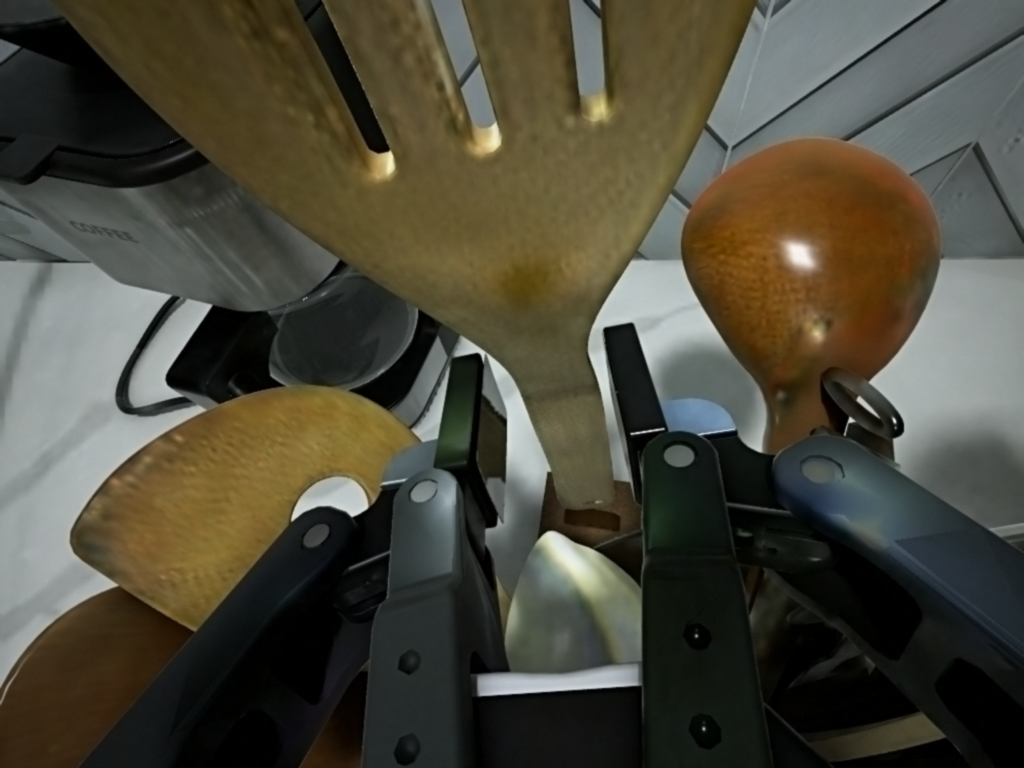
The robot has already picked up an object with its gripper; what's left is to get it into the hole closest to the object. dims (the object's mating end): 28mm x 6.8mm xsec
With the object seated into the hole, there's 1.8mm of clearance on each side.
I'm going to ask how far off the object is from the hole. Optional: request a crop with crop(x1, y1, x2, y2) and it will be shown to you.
crop(530, 390, 670, 530)
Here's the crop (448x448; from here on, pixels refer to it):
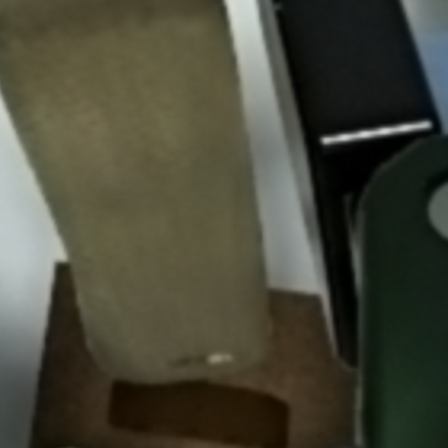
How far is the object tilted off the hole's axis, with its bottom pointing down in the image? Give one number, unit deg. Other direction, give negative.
-5
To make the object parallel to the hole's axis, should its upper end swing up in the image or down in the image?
up
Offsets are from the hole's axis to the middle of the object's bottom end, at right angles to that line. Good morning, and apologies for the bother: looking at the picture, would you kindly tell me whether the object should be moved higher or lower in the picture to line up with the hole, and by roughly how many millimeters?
Lower, by 4.5 mm
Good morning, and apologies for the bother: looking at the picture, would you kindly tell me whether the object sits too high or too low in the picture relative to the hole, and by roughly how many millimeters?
Too high, by 4.5 mm
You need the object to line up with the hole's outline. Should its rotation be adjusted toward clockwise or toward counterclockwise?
It should be adjusted toward clockwise.
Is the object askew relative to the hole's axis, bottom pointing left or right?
right
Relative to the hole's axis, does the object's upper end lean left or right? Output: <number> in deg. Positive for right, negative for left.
-5
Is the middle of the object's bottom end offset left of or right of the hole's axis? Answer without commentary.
left
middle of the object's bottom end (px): [192, 363]
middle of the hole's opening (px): [198, 410]
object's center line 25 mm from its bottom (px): [182, 334]
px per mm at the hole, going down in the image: 5.7
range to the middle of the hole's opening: 30.0 cm
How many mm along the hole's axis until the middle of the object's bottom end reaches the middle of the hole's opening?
Hard to tell when looking along the axis: roughly 0 to 22 mm. A side view would settle it.
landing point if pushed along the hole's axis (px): [191, 385]
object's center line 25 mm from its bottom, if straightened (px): [195, 320]
